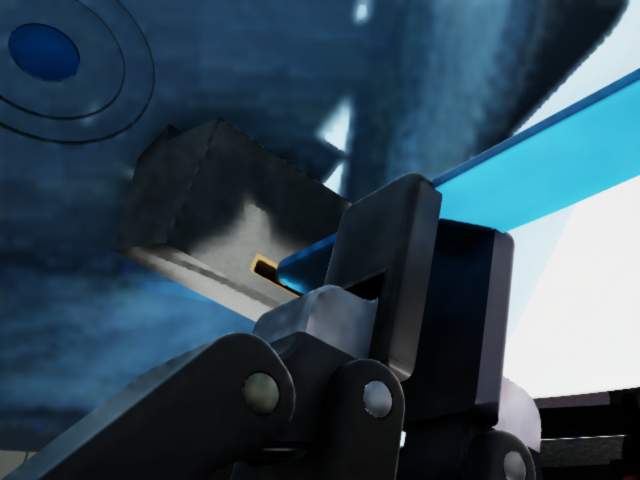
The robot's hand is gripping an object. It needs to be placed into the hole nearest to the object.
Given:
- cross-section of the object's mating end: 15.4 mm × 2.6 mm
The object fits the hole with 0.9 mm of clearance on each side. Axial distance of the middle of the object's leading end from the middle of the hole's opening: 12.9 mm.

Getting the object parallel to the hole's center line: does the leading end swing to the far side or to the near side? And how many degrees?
Far side, 3 degrees

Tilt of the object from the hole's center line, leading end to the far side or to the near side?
Near side

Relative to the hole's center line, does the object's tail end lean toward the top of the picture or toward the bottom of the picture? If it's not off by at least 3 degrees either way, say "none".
Up

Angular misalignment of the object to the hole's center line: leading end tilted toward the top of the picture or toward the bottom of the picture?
Down

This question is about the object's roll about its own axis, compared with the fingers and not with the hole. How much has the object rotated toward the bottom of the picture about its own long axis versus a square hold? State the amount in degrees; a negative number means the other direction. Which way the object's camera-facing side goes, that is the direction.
1

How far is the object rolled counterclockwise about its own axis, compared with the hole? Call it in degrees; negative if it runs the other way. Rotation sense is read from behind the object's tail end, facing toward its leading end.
-1

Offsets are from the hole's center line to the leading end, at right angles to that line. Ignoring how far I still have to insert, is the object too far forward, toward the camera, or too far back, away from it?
It's too far forward.
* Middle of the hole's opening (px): [283, 278]
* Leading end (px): [293, 284]
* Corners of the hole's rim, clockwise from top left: [259, 255], [312, 284], [306, 300], [253, 271]
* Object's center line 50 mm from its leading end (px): [441, 213]
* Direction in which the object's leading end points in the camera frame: [-0.57, 0.31, 0.76]
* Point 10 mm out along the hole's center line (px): [305, 277]
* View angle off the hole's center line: 32 degrees
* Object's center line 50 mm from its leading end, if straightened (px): [441, 278]
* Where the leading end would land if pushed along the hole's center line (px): [266, 285]
